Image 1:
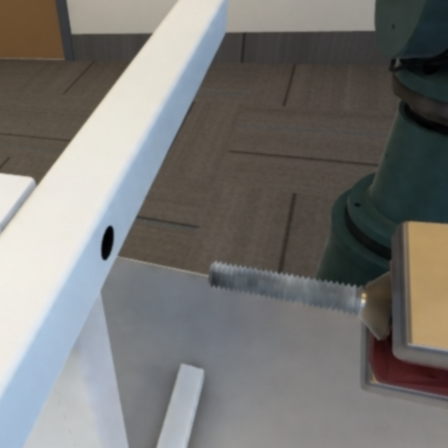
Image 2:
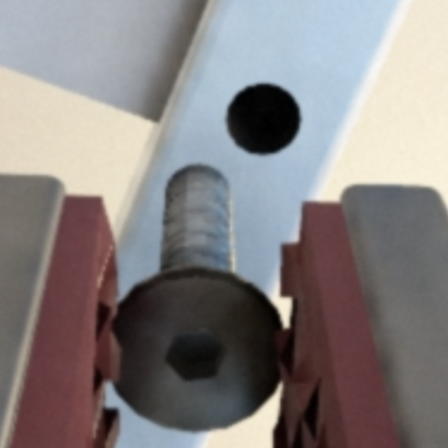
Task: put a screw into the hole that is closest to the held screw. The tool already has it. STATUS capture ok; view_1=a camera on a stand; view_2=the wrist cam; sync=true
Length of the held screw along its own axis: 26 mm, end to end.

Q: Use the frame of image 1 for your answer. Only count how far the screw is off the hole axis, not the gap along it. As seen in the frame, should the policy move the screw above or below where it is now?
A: Above
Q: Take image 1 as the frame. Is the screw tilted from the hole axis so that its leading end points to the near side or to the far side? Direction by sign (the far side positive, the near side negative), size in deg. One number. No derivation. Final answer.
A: 1
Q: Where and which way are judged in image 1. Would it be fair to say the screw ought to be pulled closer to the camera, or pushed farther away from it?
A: pulled
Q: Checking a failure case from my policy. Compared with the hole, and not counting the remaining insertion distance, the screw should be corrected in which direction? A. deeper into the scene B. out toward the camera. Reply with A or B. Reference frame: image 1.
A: B
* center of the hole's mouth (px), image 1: (107, 242)
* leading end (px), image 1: (210, 273)
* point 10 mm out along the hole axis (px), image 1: (163, 252)
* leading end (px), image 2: (198, 191)
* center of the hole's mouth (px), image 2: (263, 119)
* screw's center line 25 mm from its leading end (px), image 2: (195, 348)
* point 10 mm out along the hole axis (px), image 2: (266, 159)
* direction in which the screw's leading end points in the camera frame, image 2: [0.01, -0.41, 0.91]
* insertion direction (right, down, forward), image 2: [0.02, -0.41, 0.91]
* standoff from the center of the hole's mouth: 17.7 mm
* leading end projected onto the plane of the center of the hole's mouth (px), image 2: (202, 117)
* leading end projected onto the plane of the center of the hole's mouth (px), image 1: (113, 255)
